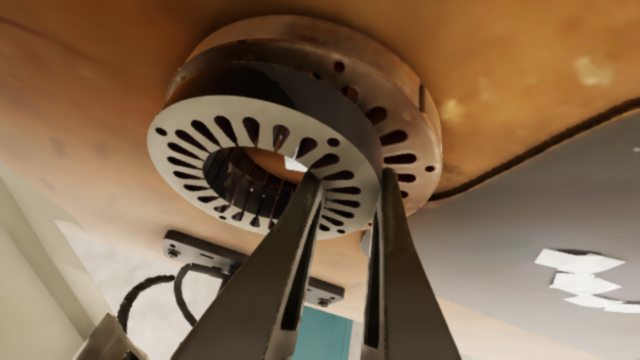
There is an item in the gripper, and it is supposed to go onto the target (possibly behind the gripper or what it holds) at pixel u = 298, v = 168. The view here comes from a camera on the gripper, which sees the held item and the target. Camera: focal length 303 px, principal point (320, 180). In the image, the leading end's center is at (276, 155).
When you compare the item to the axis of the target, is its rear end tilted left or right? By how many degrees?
Right, 1 deg
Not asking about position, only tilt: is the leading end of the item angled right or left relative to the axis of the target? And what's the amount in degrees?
Left, 1 deg
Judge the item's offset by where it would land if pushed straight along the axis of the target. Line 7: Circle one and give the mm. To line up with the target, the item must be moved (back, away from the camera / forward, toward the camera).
Back, away from the camera, 17.0 mm
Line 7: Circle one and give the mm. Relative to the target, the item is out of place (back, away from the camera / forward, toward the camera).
Forward, toward the camera, 17.0 mm
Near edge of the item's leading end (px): (299, 69)
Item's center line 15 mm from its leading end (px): (266, 184)
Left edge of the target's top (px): (164, 122)
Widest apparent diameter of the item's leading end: 222 px
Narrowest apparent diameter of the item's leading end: 137 px
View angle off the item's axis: 53 deg
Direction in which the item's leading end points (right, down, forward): [0.18, -0.80, 0.57]
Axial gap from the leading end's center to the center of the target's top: 9.7 mm
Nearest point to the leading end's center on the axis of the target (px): (293, 184)
